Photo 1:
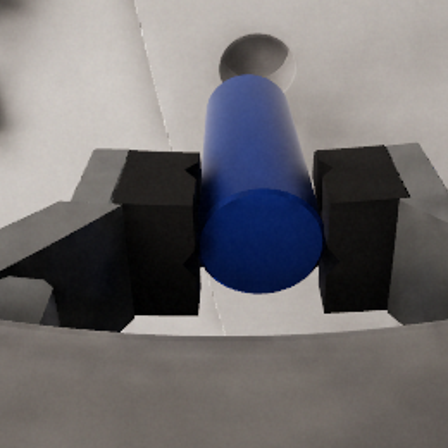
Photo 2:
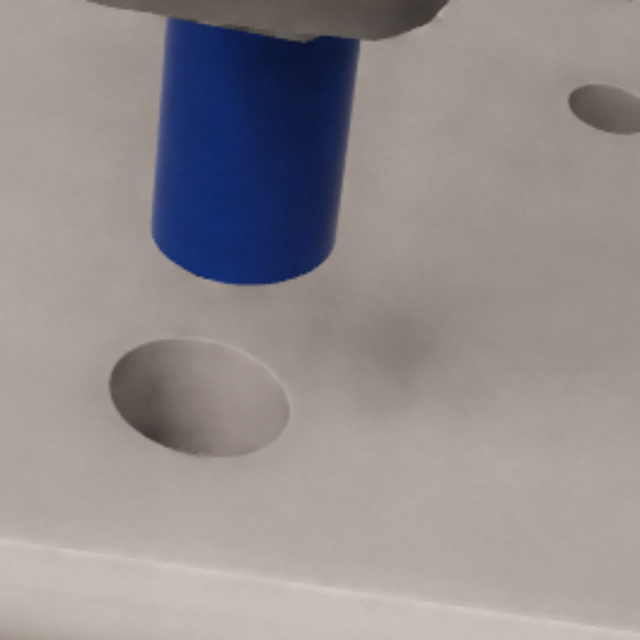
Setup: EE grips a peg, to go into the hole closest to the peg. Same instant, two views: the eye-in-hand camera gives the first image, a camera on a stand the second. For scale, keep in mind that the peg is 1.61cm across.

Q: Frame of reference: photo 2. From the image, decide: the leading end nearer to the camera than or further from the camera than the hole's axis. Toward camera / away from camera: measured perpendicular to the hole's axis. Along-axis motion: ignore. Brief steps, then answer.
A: Photo 2: leading end at (242, 234), hole at (200, 394)
Photo 1: leading end at (247, 113), hole at (257, 69)
Let g be the gap along the axis, d the offset away from photo 2's camera, and s the offset to the right in photo 2
s ≈ 0.2 mm
In photo 2 it looks 14.5 mm out along the axis: 0.78 g + 0.63 d = 14.5
In photo 1 it looks -2.9 mm across the axis (right is positive): 1.0 d - 0.08 s = -2.9
Solving: g = 20.9 mm, d = -2.9 mm
So: Nearer

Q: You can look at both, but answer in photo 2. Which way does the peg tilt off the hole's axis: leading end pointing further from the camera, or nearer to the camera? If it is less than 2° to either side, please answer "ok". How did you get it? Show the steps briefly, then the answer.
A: Leading end at (242, 234)
10 mm back along its center line: (252, 138)
If it were straight, that would be at (265, 140)
The difference has a component of 0.2 px further from the camera
At about 6.65 px/mm, that's 0.2 / 6.65 = 0.0 mm
Its back end leans asin(0.0 / 10) = 0° that way
So: ok

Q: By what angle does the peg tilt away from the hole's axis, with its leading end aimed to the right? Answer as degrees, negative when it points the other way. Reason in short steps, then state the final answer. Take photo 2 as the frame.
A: Leading end at (242, 234)
10 mm back along its center line: (252, 138)
If it were straight, that would be at (265, 140)
The difference has a component of 13.8 px to the left
At about 11.8 px/mm, that's 13.8 / 11.8 = 1.2 mm
Its back end leans asin(1.2 / 10) = 7° that way, so its leading end points to the right
So: +7
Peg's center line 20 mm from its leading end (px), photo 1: (252, 154)
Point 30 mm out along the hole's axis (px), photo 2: (265, 130)
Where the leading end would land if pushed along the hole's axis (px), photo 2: (197, 414)
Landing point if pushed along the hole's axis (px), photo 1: (244, 70)
